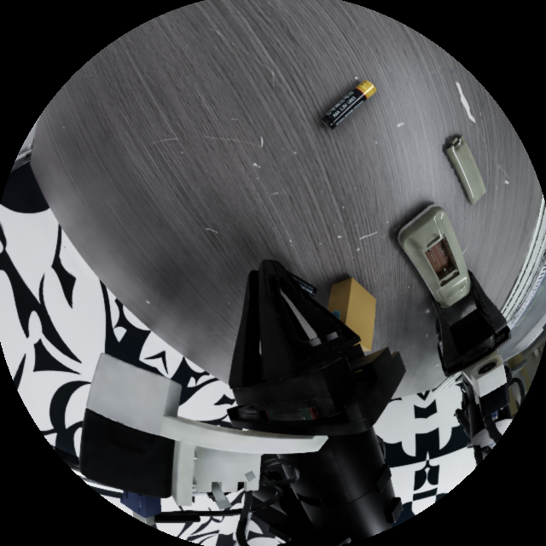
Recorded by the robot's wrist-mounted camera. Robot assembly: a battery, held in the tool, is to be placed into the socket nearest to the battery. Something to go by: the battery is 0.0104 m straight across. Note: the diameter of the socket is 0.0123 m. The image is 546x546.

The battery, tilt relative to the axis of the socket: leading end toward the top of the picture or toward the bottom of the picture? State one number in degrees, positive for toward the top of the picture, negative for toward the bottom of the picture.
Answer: 4.3
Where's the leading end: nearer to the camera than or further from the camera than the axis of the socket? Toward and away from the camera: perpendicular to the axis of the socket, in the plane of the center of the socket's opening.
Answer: Further
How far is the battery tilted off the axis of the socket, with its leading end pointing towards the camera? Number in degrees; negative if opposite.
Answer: -5.5
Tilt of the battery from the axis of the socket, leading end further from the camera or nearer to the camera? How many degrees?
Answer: Further, 5.5°
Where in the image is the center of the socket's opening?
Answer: (333, 317)
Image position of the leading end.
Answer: (313, 292)
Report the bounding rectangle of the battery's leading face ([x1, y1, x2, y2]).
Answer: [308, 286, 317, 297]
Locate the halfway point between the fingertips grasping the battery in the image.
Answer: (262, 267)
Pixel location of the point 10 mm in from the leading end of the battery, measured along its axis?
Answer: (304, 287)
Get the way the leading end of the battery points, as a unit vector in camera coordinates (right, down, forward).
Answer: [0.80, 0.45, 0.40]
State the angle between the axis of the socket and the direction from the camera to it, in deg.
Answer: 49.7°
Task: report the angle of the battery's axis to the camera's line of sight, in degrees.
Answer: 53.5°
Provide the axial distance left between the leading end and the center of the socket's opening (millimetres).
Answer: 26.7 mm
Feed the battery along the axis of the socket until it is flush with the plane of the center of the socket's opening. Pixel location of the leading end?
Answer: (333, 306)
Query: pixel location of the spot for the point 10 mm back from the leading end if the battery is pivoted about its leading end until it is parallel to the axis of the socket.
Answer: (304, 286)
